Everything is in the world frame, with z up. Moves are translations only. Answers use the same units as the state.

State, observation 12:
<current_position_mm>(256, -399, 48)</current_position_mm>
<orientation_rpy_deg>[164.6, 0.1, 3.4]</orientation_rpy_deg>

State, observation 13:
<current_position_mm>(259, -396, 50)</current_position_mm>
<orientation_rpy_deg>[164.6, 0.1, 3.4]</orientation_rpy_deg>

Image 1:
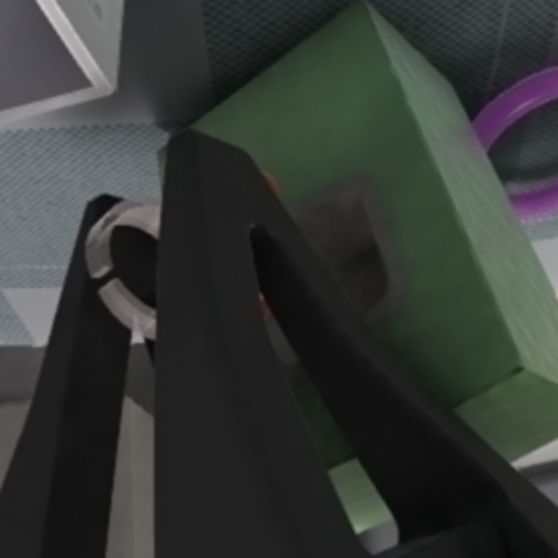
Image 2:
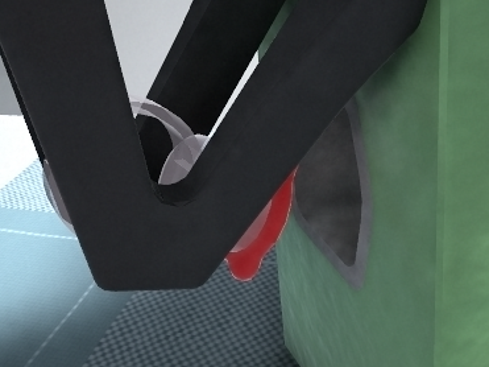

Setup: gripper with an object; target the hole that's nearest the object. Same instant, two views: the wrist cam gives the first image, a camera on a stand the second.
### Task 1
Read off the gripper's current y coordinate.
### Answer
-396
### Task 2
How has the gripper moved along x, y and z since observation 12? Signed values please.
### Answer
(3, 3, 2)
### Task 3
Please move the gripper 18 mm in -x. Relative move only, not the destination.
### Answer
(-18, 0, 0)
